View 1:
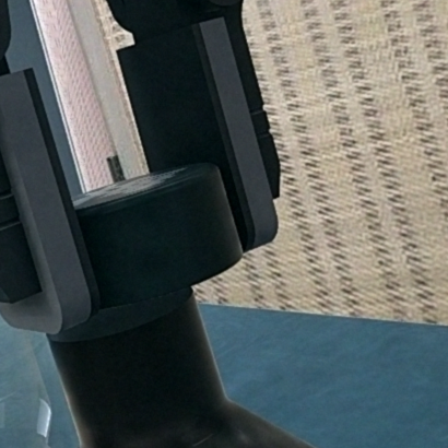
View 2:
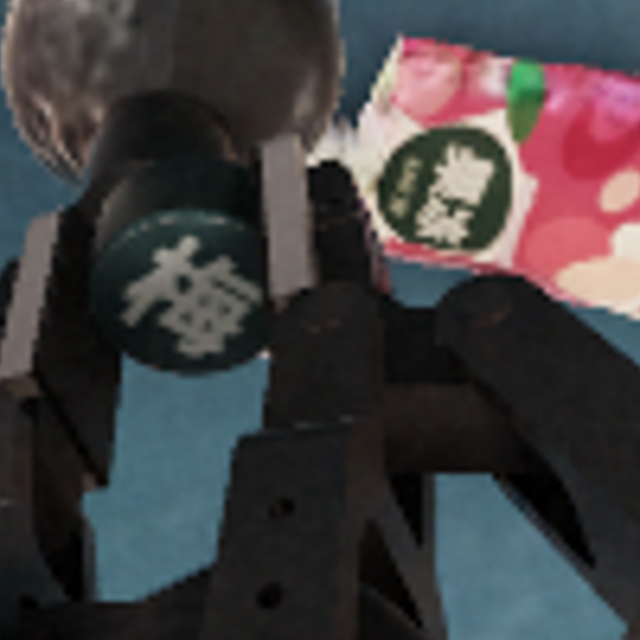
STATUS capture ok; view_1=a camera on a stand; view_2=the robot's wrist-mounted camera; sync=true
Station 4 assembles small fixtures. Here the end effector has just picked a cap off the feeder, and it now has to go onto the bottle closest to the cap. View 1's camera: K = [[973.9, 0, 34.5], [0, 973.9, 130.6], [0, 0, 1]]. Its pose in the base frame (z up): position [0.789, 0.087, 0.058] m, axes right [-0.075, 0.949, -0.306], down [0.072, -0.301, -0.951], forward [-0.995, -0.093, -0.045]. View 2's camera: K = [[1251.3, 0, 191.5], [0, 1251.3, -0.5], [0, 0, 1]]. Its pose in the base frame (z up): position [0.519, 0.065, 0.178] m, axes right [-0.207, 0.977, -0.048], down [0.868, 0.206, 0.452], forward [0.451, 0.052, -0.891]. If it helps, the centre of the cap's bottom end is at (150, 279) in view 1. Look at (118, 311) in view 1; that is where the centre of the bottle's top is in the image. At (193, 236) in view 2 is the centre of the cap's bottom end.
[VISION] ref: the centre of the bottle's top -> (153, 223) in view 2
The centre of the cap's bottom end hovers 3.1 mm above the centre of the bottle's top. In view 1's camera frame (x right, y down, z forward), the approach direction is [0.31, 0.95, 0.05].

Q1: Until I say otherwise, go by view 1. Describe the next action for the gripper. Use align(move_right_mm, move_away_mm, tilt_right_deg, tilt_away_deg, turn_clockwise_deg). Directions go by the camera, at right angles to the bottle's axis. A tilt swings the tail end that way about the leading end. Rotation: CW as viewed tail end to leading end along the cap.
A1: align(-6.3, -1.0, -1, -2, 0)
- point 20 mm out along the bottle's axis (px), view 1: (79, 189)
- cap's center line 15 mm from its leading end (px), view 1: (123, 187)
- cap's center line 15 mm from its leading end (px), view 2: (191, 299)
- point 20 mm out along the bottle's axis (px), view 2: (143, 309)
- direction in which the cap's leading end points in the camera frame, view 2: [0.02, -0.42, 0.91]
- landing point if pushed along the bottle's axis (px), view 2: (194, 224)
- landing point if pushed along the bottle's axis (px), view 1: (156, 297)
